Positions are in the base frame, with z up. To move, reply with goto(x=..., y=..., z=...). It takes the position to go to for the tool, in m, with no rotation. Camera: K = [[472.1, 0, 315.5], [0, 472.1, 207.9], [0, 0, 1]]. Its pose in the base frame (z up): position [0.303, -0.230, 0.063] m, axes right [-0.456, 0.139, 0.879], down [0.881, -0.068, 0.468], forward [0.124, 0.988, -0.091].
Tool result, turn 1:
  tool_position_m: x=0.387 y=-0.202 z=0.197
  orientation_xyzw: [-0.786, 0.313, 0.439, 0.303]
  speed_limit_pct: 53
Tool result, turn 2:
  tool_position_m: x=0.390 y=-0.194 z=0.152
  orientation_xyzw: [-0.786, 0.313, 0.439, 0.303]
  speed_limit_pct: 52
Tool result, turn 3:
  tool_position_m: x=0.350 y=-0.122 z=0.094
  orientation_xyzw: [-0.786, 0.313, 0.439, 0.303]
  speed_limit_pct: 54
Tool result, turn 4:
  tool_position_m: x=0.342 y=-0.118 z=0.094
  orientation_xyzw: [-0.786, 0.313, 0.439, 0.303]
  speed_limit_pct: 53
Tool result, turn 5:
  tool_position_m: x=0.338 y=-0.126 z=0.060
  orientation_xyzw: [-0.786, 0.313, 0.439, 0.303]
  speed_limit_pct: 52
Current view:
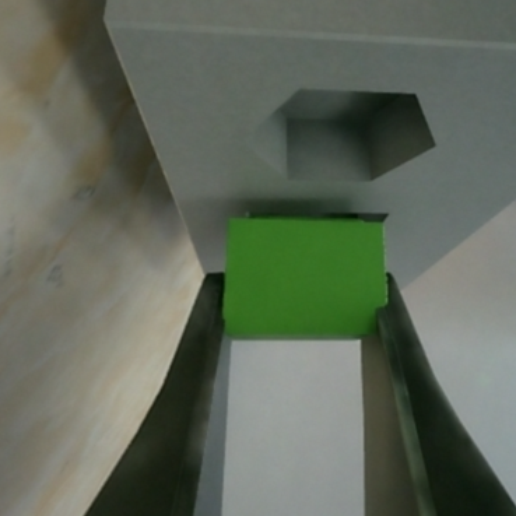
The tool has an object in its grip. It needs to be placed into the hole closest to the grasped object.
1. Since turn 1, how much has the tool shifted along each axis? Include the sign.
x=-0.049 y=0.076 z=-0.137

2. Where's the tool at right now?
x=0.338 y=-0.126 z=0.060

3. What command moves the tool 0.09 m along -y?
goto(x=0.338, y=-0.216, z=0.060)

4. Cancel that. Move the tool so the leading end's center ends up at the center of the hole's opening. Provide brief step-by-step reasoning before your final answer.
Now at x=0.338 y=-0.126 z=0.060
Move by x=0.002 y=0.013 z=0.002
x: 0.338 + 0.002 = 0.340
y: -0.126 + 0.013 = -0.113
z: 0.060 + 0.002 = 0.062
Answer: goto(x=0.340, y=-0.113, z=0.062)
